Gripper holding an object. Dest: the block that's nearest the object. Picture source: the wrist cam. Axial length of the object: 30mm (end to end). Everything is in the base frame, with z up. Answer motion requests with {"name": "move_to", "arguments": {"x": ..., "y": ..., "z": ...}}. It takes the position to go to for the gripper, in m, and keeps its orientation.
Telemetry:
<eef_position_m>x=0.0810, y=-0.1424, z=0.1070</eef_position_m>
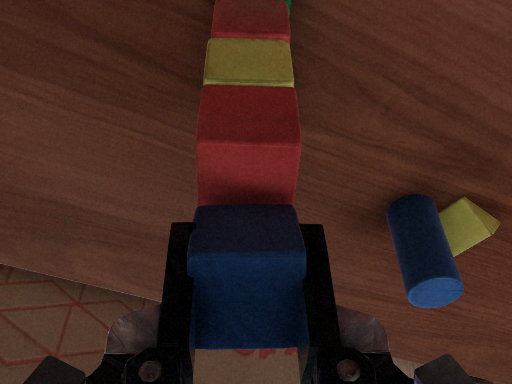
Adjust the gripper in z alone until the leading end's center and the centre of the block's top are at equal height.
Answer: {"name": "move_to", "arguments": {"x": 0.0810, "y": -0.1424, "z": 0.0993}}
